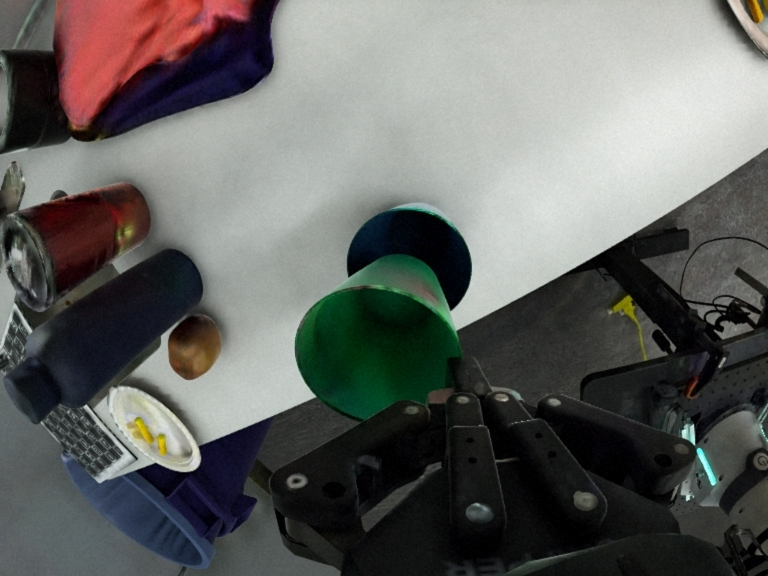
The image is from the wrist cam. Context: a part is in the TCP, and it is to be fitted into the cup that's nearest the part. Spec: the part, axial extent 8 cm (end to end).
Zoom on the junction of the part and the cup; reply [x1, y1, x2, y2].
[280, 150, 550, 420]
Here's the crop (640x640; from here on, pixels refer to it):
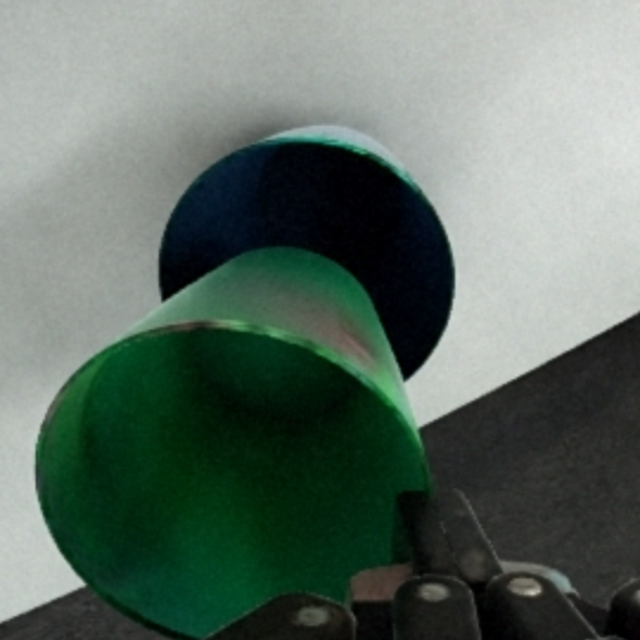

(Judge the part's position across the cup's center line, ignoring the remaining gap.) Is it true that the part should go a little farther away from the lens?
No

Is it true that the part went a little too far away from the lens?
Yes
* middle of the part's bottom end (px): [283, 337]

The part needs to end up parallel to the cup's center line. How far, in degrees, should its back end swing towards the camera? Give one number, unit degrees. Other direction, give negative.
-1

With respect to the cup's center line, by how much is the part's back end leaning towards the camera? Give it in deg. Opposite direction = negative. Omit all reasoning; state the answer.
1
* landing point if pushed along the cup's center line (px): [284, 336]
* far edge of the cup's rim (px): [270, 405]
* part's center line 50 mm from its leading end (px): [255, 432]
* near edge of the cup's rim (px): [341, 146]
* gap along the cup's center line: 1 mm
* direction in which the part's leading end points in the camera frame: [0.16, -0.41, 0.90]

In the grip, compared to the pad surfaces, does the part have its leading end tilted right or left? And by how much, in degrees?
right, 8°
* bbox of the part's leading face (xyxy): [189, 245, 380, 421]
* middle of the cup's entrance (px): [304, 284]
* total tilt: 1°
